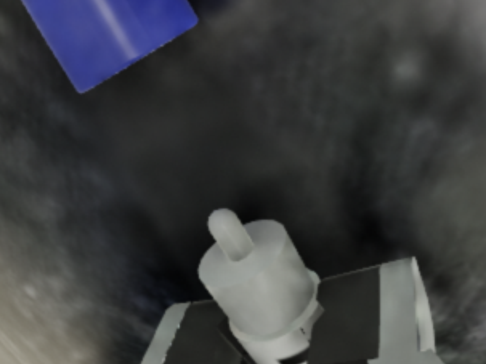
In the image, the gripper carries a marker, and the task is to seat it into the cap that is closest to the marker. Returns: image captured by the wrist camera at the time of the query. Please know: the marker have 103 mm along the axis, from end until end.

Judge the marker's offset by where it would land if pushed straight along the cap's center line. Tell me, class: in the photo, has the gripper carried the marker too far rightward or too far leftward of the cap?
It has carried it too far leftward.
